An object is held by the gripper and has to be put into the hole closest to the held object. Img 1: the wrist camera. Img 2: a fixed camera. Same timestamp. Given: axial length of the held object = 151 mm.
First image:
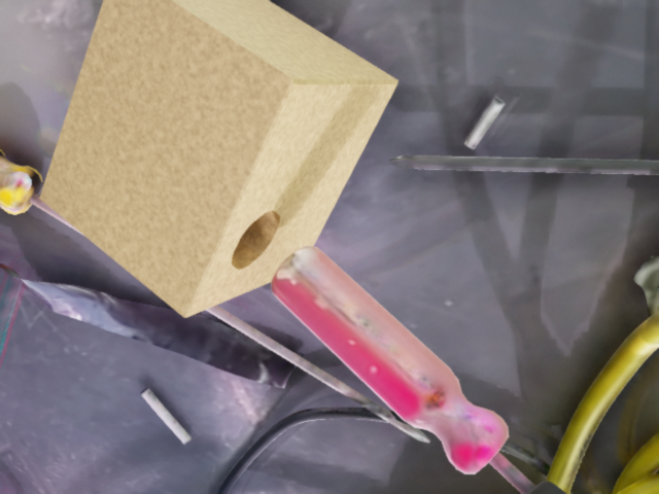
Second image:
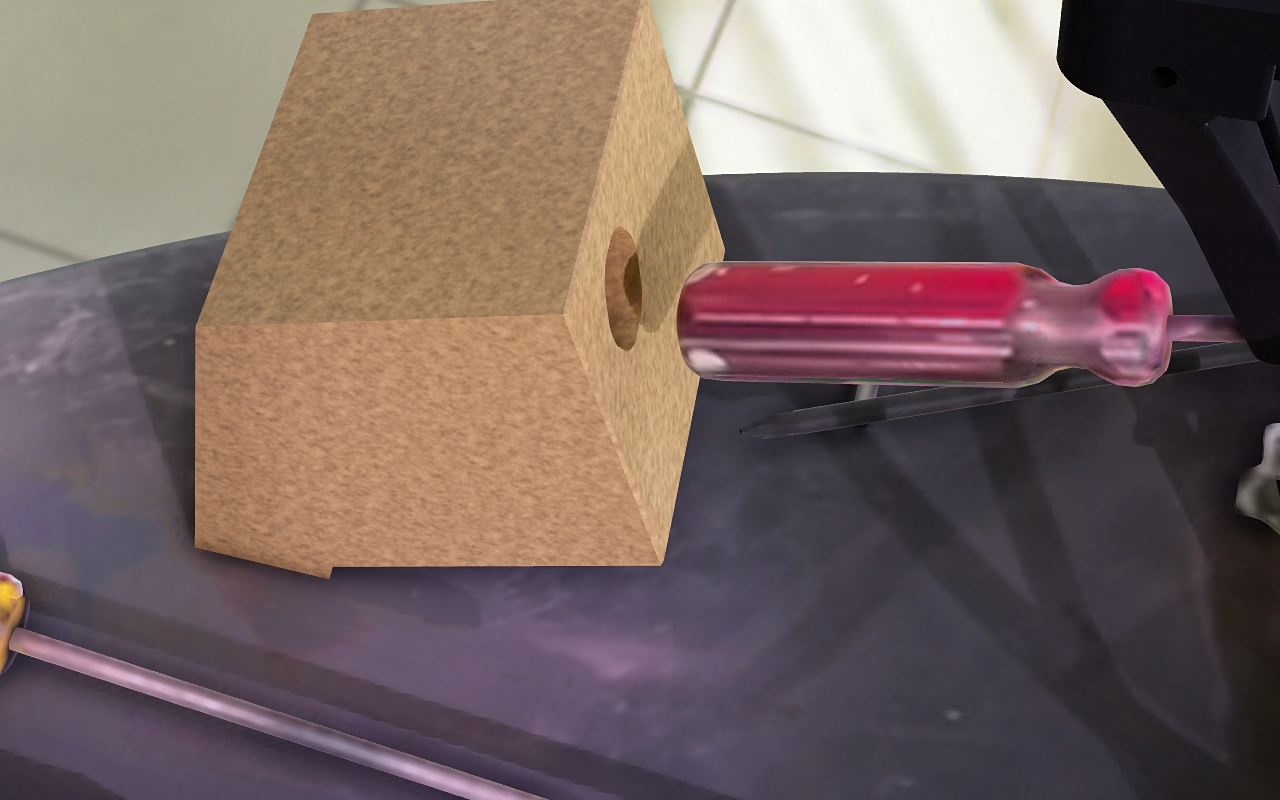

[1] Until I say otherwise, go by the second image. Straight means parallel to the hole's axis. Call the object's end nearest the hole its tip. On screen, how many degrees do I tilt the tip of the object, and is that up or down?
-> 2.6°, down

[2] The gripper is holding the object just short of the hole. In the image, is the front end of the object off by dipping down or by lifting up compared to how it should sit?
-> up

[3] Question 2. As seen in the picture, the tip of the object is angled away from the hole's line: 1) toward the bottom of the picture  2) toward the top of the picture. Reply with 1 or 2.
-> 2

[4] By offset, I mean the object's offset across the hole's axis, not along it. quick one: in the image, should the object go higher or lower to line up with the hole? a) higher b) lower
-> a

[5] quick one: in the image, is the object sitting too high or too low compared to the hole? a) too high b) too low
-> b

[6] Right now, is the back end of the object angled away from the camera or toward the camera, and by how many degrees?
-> Toward the camera, 5.4 degrees

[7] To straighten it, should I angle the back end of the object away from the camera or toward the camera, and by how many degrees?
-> Away from the camera, 5.4 degrees

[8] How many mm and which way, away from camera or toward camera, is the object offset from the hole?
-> 1.6 mm away from the camera.
